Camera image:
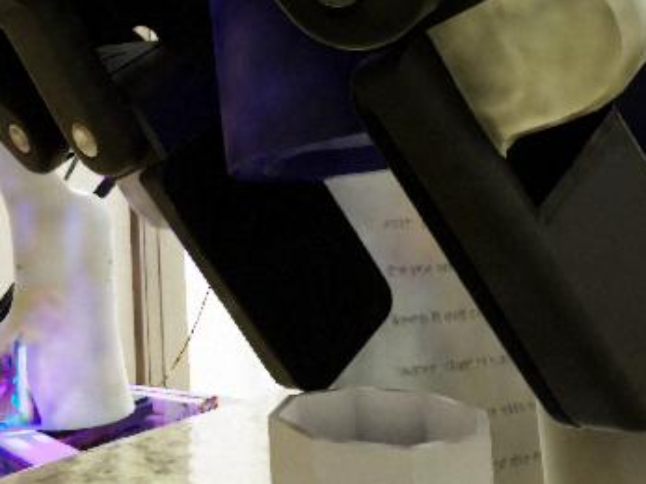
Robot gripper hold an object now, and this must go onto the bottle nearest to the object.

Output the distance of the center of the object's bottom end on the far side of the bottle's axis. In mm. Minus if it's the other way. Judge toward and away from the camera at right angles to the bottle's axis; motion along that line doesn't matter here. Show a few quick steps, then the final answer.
Bottom at (377, 157), bottle at (376, 413)
Gap along the axis ≈ 28.6 mm
Pushed straight on, it lands at (394, 405)
Its miss has a component of 8.2 px to the far side
Scale that way ≈ 2.53 px/mm
Offset = 8.2 / 2.53 = 3.2 mm
Answer: +3.2
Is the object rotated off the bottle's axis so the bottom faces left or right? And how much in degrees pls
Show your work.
Bottom at (377, 157)
10 mm back along its center line: (364, 75)
If it were straight, that would be at (372, 73)
The difference has a component of 7.7 px left
At about 8.88 px/mm, that's 7.7 / 8.88 = 0.9 mm
Its top leans asin(0.9 / 10) = 5° that way, so its bottom points right
Answer: Right, 5 degrees
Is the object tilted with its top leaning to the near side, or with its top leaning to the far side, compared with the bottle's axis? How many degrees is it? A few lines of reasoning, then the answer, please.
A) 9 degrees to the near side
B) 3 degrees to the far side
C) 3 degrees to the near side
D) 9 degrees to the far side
If it were straight, the object would be seen about 95° from end-on
It's seen about 98° from end-on
Its top leans 98 - 95 = 3° to the far side, so its bottom points to the near side
Answer: B
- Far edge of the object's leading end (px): (378, 174)
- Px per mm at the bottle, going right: 9.6
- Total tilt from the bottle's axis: 6 degrees
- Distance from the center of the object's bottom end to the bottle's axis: 3.8 mm
